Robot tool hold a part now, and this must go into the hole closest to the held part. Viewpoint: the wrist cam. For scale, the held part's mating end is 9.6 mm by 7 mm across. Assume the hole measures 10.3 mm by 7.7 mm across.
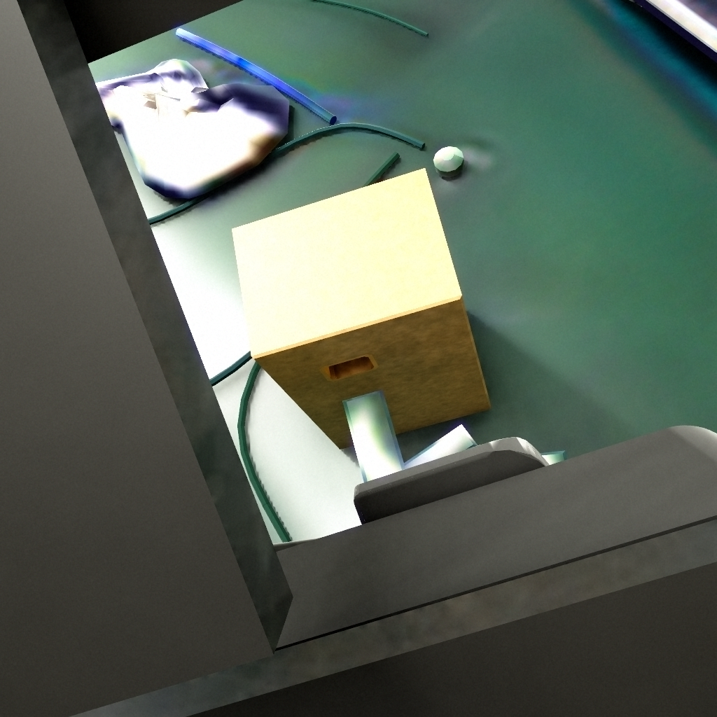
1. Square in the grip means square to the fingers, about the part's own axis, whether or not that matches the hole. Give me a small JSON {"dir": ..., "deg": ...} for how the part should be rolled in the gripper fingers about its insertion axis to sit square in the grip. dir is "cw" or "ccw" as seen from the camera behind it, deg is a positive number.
{"dir": "ccw", "deg": 7.4}
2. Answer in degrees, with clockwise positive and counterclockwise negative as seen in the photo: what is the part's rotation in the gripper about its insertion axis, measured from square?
+7.4°
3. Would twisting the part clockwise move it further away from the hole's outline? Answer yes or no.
Yes
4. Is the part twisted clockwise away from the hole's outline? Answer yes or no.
Yes
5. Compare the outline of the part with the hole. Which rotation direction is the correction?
Counterclockwise
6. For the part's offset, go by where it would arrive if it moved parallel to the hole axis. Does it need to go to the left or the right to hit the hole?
left
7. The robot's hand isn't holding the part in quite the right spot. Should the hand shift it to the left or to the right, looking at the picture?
It should shift it to the left.
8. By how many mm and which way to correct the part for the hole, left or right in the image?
1.7 mm left
